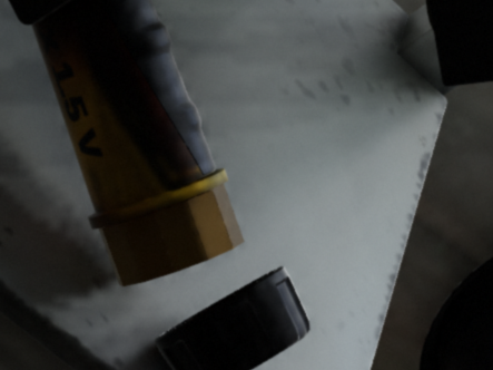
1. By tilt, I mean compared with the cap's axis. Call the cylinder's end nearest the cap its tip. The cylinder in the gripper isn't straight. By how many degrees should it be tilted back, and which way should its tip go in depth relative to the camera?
5.7°, tip toward the camera
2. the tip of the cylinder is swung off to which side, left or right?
left
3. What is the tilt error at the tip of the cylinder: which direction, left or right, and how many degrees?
Left, 10.0°
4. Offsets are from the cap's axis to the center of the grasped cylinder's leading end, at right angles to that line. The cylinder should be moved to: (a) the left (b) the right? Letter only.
b
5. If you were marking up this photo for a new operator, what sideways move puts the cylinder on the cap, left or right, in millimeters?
Right, 4.3 mm
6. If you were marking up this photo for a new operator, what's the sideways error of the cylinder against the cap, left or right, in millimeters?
Left, 4.3 mm
